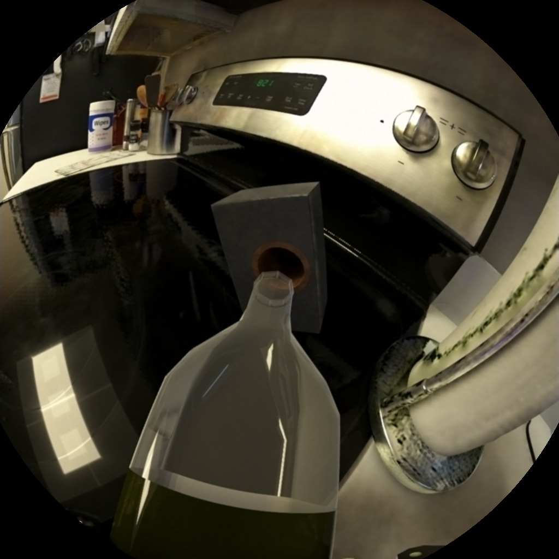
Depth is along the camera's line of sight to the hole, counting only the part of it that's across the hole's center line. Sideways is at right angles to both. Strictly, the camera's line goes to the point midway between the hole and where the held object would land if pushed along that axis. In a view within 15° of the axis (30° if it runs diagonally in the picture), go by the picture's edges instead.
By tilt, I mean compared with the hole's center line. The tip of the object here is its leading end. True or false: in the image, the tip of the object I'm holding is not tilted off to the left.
False

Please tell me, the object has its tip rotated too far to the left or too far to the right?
Too far to the left.

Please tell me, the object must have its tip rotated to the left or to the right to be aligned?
To the right.

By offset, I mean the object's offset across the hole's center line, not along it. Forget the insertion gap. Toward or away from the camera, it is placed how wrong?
Too far away from the camera

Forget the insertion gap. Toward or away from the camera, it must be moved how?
Toward the camera
